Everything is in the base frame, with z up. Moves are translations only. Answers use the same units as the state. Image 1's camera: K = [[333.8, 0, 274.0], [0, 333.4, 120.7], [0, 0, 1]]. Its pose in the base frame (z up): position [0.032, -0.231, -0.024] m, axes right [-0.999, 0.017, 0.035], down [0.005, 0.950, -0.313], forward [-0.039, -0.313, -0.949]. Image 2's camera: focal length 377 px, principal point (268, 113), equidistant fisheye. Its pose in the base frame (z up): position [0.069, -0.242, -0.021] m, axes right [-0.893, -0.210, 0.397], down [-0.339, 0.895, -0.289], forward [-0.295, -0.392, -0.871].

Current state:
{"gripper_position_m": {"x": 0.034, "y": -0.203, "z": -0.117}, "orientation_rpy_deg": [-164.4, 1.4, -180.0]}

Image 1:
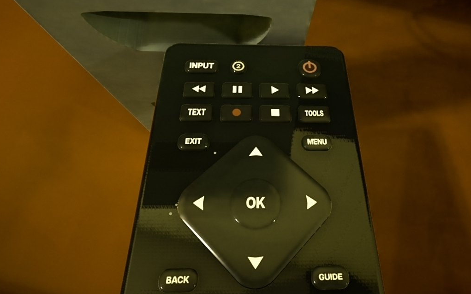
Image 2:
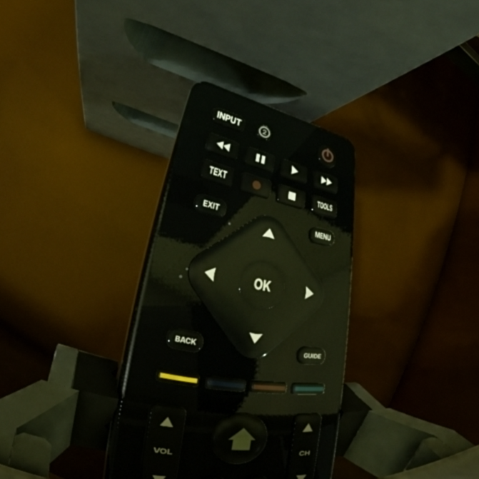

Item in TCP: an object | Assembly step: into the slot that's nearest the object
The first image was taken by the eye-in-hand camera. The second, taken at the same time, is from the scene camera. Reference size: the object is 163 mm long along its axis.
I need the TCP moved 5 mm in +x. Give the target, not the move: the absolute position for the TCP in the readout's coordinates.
{"x": 0.039, "y": -0.203, "z": -0.117}
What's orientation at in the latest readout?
[-164.4, 1.4, -180.0]
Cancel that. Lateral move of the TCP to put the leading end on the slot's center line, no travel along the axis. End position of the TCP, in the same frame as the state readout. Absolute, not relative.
{"x": 0.057, "y": -0.203, "z": -0.112}
